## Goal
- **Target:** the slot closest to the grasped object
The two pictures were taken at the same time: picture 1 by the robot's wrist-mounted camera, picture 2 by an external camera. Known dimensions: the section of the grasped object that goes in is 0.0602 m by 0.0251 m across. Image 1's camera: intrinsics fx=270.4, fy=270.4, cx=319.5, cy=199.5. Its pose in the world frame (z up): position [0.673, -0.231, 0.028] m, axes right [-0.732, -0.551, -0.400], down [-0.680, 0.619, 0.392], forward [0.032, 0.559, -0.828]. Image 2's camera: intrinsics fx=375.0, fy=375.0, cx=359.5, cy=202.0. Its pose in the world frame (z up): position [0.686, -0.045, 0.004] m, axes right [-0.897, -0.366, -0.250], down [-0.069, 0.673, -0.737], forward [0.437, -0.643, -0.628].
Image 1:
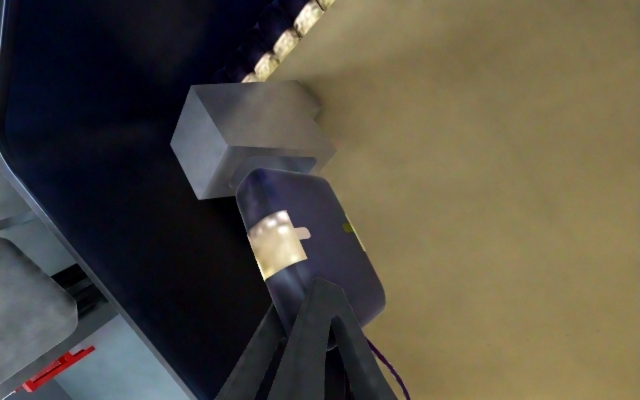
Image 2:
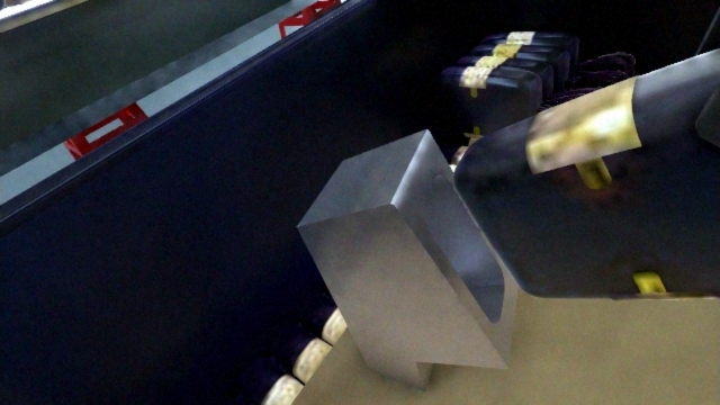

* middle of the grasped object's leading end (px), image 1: [282, 178]
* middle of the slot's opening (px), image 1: [277, 171]
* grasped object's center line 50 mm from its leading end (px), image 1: [318, 258]
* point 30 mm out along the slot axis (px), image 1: [303, 210]
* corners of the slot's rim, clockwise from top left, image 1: [243, 155], [321, 157], [300, 183], [223, 189]
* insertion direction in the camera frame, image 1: [-0.54, -0.78, 0.33]
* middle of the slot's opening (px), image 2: [469, 251]
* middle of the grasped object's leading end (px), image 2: [490, 224]
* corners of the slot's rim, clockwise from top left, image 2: [439, 165], [506, 277], [498, 333], [419, 216]
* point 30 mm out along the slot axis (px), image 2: [559, 240]
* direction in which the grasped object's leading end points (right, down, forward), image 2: [-0.64, 0.21, 0.74]
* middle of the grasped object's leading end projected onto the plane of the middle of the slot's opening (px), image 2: [465, 229]
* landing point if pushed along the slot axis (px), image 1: [273, 165]
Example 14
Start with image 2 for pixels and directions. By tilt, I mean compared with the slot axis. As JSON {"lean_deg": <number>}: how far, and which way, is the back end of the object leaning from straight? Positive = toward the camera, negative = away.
{"lean_deg": 8}
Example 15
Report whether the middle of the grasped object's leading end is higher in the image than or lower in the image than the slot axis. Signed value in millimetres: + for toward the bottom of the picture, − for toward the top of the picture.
-8.4
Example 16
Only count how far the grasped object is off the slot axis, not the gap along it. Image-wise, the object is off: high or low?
High
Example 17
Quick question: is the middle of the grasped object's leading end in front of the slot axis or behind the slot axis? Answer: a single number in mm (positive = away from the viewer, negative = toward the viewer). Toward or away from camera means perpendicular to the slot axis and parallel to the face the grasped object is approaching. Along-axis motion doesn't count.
-0.3
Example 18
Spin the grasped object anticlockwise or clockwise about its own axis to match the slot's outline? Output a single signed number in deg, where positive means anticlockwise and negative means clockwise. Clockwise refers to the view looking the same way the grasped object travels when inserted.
+5
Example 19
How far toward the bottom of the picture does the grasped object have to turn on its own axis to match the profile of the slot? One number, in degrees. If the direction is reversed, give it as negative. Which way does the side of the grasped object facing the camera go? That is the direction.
+5
